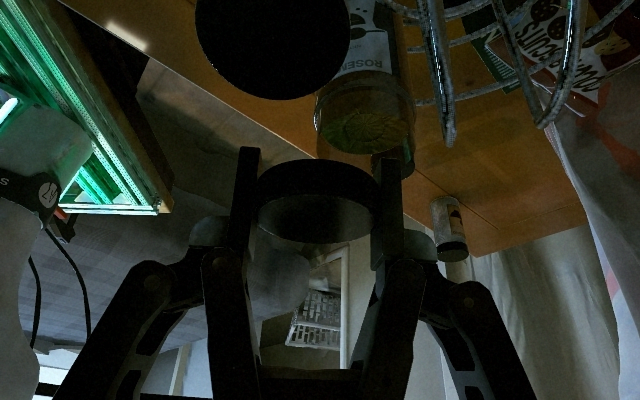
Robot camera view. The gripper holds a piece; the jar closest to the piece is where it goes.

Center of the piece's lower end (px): (317,191)
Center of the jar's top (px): (364,125)
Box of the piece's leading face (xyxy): [256, 158, 379, 217]
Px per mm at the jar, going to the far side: 1.7
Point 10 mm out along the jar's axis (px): (365,143)
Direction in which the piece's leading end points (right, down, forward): [0.04, -0.89, 0.46]
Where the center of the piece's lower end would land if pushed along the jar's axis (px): (321,123)
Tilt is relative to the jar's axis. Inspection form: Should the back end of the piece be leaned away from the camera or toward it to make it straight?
The back end should be leaned 6° toward the camera.
